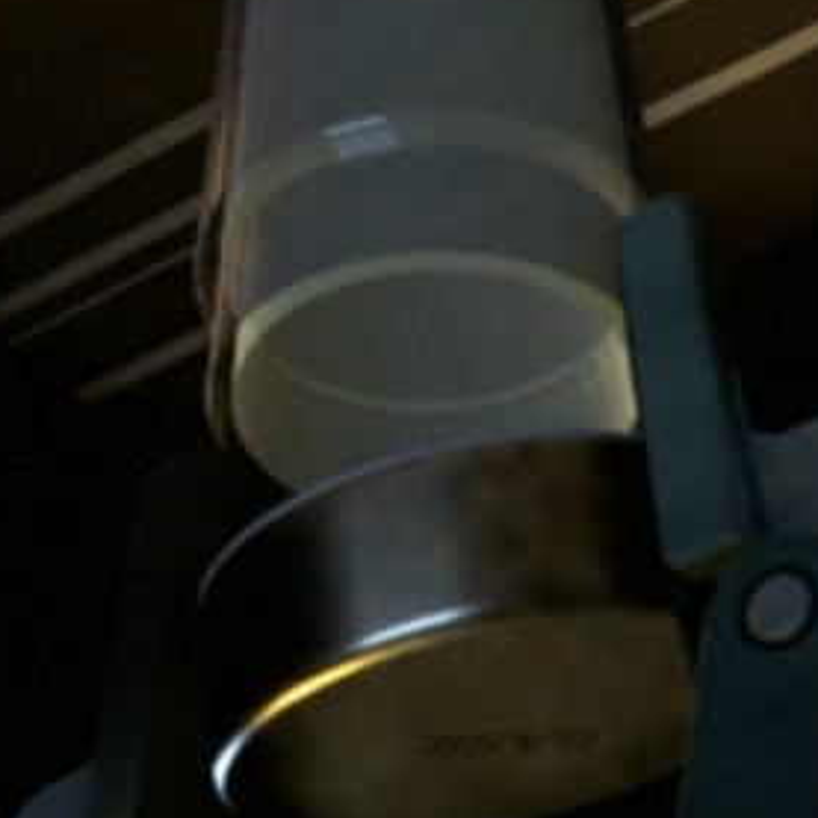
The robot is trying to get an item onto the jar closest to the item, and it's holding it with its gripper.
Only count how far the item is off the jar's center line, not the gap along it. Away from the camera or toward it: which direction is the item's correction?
Toward the camera.

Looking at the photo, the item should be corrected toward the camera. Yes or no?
Yes

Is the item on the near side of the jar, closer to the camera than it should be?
No

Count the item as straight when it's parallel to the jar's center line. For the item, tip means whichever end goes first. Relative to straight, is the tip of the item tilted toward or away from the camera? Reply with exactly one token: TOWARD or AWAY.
TOWARD

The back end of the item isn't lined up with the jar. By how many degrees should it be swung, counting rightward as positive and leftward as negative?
-9°

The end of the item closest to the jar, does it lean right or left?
It leans left.

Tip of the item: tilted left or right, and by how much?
Left by 9°

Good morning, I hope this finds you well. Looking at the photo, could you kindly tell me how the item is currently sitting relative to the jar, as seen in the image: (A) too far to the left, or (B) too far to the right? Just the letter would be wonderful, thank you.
B

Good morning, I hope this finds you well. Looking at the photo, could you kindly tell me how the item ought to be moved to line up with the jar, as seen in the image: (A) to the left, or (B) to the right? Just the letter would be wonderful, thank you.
A
